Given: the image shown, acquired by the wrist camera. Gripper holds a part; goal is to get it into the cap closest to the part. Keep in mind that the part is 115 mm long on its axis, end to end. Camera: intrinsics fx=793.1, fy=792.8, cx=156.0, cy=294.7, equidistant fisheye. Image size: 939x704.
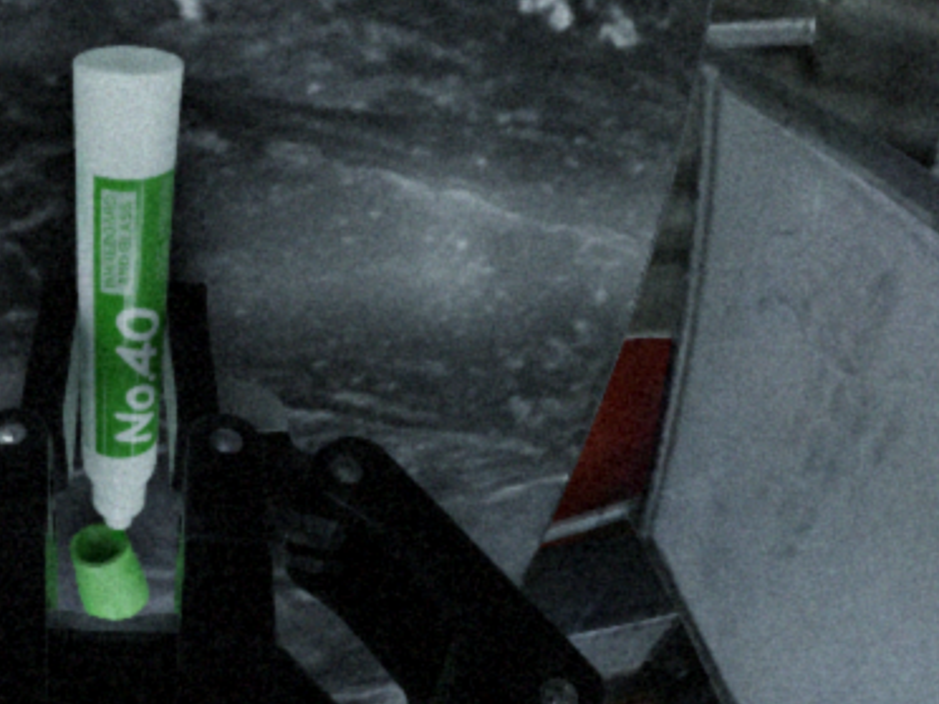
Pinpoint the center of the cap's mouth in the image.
(98, 544)
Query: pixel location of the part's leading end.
(118, 536)
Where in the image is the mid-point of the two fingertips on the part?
(122, 319)
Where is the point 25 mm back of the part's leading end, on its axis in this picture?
(119, 464)
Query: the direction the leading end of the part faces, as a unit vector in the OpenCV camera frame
[-0.04, 0.85, 0.53]
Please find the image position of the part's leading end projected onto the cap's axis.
(91, 523)
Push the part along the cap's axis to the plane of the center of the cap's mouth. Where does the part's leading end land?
(124, 557)
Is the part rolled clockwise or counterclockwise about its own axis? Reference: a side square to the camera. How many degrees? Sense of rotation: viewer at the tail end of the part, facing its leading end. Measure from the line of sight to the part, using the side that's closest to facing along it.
Can't tell exactly from this view: probably between 19.0 deg clockwise and 10.0 deg counterclockwise. A closer look or another angle would help.
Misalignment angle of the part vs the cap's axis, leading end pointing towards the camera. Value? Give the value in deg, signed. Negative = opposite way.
-3.7
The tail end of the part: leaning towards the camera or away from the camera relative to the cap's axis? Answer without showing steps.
towards
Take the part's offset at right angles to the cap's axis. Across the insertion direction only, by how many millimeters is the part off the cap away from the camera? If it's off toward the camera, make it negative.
-6.9 mm
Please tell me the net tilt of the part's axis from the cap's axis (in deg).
11.5
